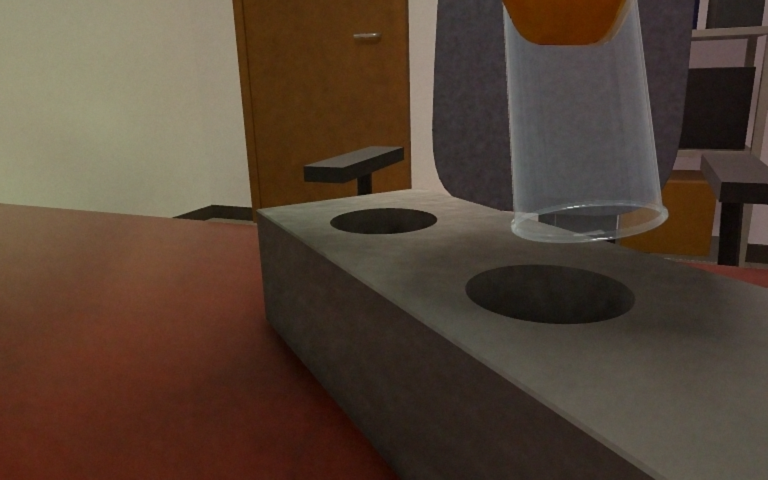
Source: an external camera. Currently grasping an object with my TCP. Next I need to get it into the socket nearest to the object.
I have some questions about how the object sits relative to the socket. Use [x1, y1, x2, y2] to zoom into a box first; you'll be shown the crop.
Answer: [308, 0, 768, 460]
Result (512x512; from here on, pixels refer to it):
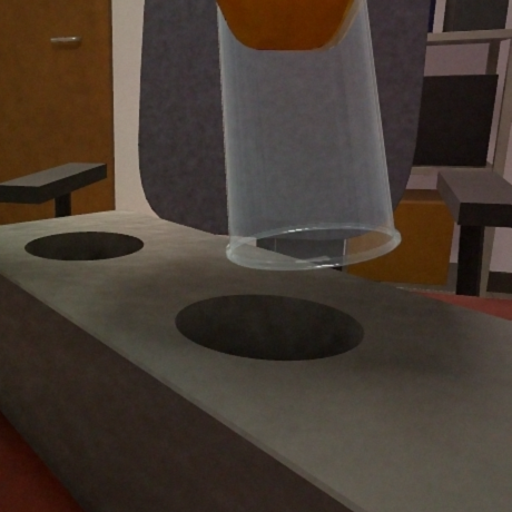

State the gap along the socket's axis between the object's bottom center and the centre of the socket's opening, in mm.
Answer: 14.4 mm

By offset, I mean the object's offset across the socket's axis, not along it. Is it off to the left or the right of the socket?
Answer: right

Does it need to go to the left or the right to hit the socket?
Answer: left

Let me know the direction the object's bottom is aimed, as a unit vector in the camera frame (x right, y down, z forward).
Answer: [0.16, 0.96, 0.23]

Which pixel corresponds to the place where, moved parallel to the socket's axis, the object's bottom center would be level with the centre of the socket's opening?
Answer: [304, 318]

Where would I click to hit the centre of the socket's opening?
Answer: [266, 323]

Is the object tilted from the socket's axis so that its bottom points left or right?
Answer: Right

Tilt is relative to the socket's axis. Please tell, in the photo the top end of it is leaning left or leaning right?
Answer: left

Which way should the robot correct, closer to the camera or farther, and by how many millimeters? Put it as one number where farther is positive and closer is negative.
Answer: -4.6 mm

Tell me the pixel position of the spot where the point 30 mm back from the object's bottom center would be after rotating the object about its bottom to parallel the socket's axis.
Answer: [320, 86]

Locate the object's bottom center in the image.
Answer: [309, 247]
